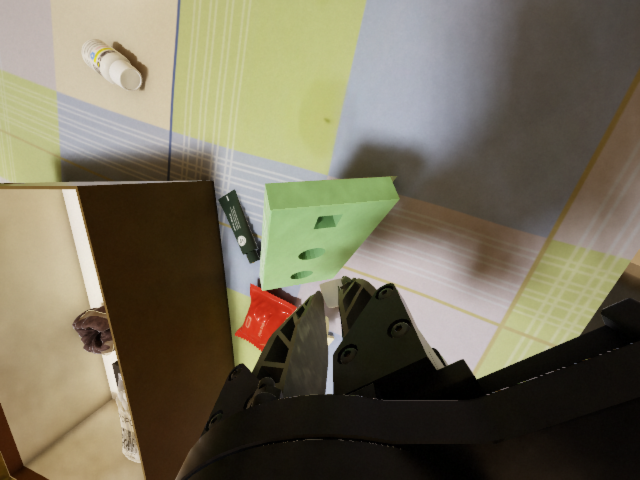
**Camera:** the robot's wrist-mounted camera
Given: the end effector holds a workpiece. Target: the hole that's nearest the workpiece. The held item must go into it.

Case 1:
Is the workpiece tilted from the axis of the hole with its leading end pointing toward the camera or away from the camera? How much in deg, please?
toward, 8°
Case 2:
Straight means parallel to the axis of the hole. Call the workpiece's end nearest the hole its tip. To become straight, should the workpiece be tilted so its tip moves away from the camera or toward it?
It should be tilted so its tip moves away from the camera.
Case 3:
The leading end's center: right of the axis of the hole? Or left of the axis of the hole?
right
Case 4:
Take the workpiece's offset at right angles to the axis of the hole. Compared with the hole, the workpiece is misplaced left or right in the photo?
Right
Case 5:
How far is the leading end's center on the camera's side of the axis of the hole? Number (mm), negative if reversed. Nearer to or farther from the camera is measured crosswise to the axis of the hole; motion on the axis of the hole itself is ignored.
5.3
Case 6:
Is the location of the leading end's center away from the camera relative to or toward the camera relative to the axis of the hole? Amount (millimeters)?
toward, 5.3 mm
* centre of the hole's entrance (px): (311, 254)
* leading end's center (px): (332, 281)
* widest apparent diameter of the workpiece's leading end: 27 px
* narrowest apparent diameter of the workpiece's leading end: 3 px
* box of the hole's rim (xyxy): [298, 248, 325, 259]
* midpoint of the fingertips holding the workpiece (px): (332, 286)
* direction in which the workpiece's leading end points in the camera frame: [-0.24, -0.93, 0.26]
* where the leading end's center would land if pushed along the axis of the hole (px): (323, 248)
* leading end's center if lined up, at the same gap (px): (320, 287)
